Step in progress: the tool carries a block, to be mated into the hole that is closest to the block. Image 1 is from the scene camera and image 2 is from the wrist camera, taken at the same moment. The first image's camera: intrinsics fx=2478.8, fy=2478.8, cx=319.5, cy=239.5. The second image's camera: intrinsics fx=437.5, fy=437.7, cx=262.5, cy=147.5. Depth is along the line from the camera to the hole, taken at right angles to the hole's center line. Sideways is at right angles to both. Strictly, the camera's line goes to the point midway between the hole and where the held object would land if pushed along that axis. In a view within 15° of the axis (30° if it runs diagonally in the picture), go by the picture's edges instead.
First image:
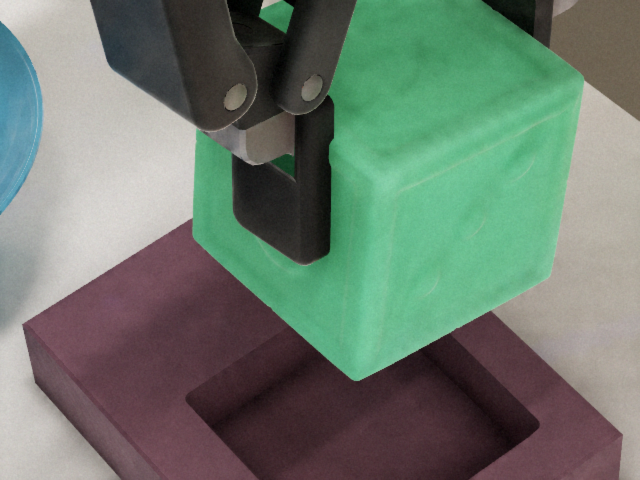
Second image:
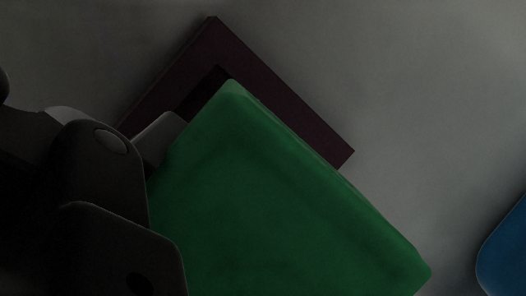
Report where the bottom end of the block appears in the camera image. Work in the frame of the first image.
(370, 259)
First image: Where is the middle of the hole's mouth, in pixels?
(361, 410)
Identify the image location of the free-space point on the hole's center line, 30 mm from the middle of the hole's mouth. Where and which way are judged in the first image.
(358, 330)
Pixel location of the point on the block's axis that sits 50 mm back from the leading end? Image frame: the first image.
(387, 66)
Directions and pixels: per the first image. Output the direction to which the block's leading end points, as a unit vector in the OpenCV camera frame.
[-0.05, 0.75, 0.66]
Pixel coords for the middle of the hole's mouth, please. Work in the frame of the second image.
(222, 159)
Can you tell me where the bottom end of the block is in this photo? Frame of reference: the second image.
(238, 200)
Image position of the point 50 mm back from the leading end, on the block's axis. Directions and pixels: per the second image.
(238, 286)
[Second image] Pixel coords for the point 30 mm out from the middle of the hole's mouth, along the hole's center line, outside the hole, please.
(235, 184)
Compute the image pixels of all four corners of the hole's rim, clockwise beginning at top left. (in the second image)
(217, 61), (313, 150), (226, 246), (120, 170)
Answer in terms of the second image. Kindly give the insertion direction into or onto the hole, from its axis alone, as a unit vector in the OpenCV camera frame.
[-0.24, -0.27, 0.93]
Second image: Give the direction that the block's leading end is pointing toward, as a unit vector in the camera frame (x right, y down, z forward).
[-0.06, -0.21, 0.98]
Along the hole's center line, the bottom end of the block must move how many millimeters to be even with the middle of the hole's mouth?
51.2 mm
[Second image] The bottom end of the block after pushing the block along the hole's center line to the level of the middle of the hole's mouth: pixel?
(214, 153)
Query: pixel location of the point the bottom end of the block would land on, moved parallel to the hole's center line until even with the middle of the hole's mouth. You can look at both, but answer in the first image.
(376, 400)
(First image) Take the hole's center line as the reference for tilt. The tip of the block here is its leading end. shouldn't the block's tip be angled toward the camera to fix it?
no
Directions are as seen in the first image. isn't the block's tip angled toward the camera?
yes
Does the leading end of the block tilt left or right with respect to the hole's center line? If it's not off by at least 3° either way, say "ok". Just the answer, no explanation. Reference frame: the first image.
left
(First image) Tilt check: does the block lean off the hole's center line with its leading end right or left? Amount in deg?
left, 6°
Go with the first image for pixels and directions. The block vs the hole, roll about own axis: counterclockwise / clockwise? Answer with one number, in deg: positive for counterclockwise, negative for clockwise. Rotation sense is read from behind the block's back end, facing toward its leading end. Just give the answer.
1
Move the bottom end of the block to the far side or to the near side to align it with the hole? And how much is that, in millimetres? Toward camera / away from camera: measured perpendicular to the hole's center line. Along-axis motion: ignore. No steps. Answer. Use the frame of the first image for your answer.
near side, 2.5 mm
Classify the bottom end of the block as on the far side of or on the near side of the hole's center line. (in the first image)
far side
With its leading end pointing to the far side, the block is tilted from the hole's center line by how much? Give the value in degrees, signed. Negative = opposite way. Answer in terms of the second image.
8
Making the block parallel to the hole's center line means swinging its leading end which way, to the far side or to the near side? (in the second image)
near side
